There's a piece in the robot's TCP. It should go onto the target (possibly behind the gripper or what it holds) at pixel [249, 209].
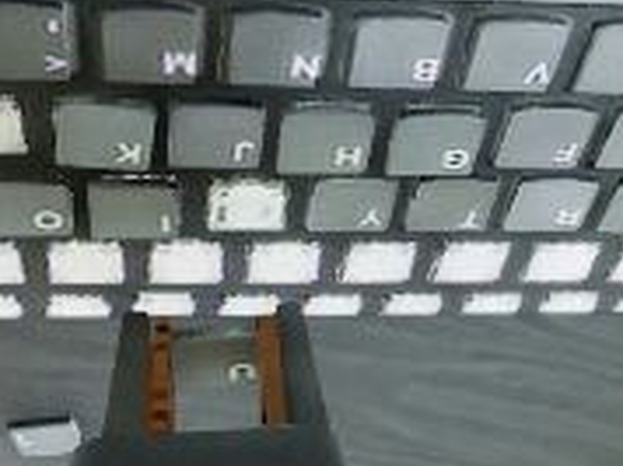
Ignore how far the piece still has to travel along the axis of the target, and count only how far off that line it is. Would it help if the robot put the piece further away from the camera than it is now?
Yes
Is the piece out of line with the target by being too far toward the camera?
Yes
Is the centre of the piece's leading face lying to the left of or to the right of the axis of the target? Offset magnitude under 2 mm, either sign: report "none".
left
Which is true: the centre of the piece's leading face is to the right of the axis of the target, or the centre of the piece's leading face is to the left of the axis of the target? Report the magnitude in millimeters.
left, 6.9 mm
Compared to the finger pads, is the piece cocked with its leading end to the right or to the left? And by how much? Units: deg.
Can't tell exactly from this view: probably between 18° left and 43° right. A closer look or another angle would help.
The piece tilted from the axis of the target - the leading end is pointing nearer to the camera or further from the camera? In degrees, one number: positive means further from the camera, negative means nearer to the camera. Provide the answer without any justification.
0
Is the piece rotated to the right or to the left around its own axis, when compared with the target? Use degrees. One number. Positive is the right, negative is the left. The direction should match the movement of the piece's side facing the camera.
-4
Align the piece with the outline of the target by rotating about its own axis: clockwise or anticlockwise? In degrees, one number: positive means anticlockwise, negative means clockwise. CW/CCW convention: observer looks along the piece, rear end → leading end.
-4
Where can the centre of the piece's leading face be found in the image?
(215, 352)
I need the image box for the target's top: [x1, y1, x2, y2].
[209, 185, 290, 231]
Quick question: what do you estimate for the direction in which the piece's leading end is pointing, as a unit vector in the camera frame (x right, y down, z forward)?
[-0.09, -0.80, 0.60]
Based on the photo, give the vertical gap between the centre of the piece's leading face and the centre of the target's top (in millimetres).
32.4 mm
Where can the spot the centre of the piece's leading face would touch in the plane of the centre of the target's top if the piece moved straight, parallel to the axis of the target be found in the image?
(209, 193)
